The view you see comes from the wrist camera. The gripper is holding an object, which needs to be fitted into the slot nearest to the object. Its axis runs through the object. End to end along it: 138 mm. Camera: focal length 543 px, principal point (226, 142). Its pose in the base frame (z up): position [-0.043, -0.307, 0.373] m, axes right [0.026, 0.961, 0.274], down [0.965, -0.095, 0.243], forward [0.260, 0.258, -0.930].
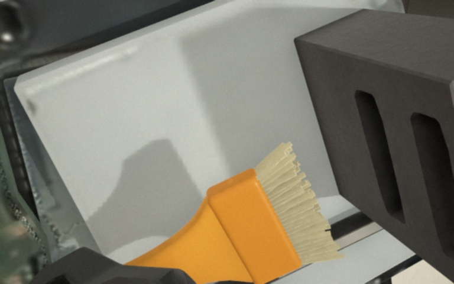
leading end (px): (318, 199)
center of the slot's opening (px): (381, 158)
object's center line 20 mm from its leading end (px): (250, 230)
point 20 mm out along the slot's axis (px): (316, 190)
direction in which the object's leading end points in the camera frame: [0.90, -0.43, -0.10]
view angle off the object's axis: 90 deg
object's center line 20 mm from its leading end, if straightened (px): (251, 231)
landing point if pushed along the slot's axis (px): (383, 167)
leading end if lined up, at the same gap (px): (315, 190)
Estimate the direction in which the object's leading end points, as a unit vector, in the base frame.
[-0.42, 0.88, 0.23]
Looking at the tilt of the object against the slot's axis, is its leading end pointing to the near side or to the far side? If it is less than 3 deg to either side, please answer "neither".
near side
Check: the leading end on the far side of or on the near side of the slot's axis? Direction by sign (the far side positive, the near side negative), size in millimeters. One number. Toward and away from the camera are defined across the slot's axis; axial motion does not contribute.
1.6
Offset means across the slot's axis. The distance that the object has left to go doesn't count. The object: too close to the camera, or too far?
Too far
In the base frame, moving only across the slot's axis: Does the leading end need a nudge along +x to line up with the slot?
no
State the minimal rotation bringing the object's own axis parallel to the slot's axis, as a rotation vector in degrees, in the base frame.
[-13, -4, -6]
